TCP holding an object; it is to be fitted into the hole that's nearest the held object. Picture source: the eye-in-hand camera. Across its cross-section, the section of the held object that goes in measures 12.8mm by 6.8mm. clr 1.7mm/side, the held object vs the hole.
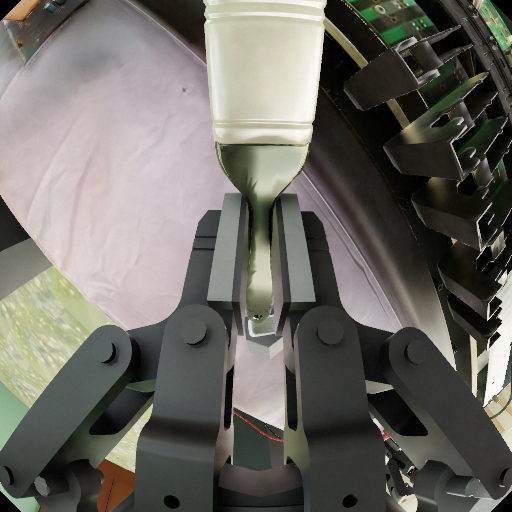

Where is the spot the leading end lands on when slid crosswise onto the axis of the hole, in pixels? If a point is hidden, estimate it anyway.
[265, 324]
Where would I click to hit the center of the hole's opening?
[265, 325]
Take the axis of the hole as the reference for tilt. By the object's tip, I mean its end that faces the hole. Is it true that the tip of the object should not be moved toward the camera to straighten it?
No
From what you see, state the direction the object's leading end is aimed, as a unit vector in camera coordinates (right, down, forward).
[0.00, 0.62, 0.79]
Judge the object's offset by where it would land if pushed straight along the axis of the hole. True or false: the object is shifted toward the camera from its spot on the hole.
False
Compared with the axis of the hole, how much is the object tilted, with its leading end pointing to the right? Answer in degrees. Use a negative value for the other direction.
-4
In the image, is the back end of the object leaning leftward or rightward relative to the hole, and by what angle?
Rightward, 4°
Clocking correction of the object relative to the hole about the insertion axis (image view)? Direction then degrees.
CCW 7 deg
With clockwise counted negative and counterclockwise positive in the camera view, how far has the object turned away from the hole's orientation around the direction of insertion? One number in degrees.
-7°
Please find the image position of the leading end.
[257, 319]
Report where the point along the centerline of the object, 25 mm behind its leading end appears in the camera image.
[258, 299]
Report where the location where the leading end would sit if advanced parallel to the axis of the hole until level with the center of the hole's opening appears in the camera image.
[258, 320]
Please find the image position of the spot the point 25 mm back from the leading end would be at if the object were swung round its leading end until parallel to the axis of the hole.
[254, 296]
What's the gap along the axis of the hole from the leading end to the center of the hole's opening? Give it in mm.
2 mm
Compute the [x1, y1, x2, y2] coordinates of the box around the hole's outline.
[250, 315, 280, 335]
